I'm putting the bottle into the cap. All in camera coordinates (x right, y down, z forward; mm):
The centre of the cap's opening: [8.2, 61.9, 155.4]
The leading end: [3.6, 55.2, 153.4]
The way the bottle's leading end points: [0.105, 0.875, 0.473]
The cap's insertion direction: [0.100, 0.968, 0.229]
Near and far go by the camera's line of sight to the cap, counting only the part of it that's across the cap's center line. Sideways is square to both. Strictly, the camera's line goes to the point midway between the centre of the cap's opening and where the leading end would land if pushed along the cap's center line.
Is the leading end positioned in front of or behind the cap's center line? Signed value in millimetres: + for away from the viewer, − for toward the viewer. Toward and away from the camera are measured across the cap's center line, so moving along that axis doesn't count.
-0.3
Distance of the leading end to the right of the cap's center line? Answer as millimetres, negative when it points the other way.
-3.9
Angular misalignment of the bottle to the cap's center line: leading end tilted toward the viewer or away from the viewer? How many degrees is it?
15 degrees away
